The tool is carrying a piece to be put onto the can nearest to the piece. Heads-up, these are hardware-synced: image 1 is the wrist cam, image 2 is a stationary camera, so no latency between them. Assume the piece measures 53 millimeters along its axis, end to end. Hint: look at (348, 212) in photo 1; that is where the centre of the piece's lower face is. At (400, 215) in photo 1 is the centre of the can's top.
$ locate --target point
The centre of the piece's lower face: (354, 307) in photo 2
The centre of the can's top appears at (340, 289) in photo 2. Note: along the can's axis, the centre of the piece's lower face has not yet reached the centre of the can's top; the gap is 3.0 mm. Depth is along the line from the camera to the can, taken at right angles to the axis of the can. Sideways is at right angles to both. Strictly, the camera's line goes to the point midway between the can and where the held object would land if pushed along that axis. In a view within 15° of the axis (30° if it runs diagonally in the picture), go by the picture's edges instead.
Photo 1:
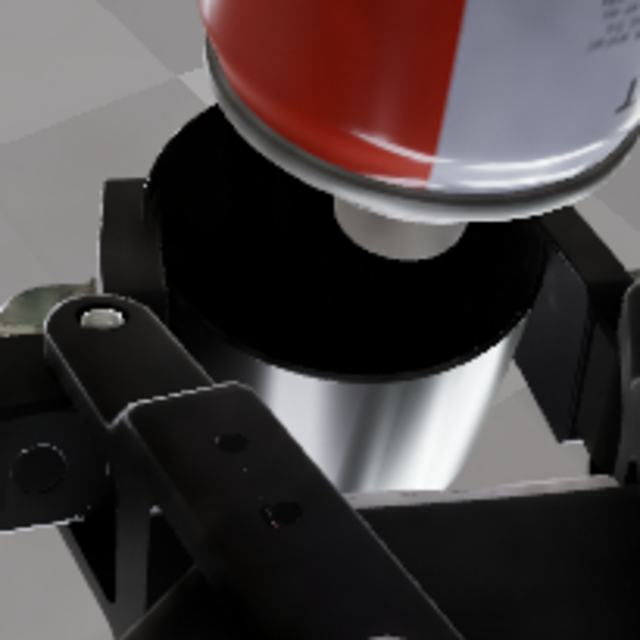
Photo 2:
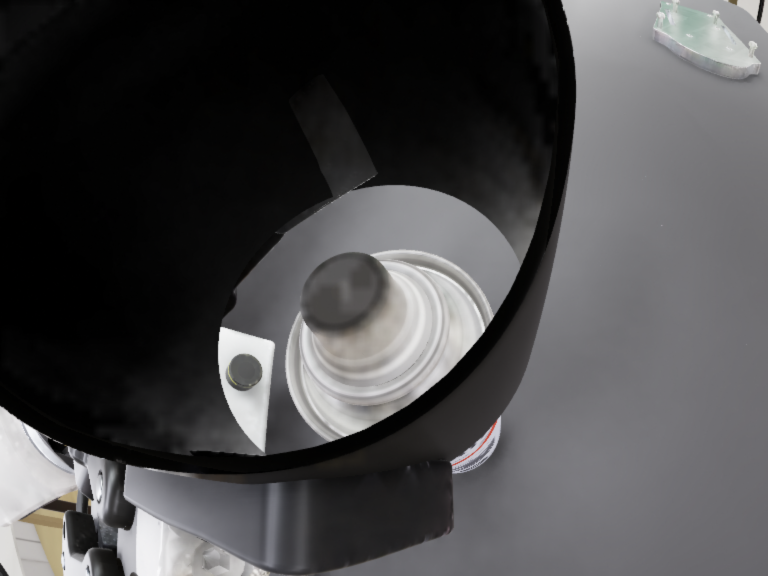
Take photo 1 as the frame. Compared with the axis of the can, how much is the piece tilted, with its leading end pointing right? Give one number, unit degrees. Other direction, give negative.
1.0
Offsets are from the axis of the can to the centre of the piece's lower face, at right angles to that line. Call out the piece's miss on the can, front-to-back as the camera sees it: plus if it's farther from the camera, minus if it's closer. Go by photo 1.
+2.0 mm
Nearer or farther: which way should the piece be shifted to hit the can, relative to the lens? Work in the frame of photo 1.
Nearer
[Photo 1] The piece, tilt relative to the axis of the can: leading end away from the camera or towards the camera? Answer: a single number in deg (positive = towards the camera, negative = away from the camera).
1.8
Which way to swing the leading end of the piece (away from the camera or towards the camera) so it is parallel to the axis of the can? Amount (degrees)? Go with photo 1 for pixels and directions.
away, 1.8°
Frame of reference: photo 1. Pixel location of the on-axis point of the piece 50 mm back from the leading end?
(304, 430)
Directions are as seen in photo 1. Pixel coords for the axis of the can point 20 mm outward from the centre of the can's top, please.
(377, 320)
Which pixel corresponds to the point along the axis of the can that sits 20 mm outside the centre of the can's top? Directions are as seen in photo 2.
(280, 212)
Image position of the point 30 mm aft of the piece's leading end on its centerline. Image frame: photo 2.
(246, 154)
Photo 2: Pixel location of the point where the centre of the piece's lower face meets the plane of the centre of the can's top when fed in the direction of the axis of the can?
(361, 315)
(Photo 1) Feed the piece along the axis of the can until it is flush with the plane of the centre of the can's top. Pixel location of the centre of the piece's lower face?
(351, 195)
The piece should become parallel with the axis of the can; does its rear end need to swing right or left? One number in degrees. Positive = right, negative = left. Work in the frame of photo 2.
-1.4
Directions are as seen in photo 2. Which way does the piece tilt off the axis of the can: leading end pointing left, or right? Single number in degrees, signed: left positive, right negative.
1.4
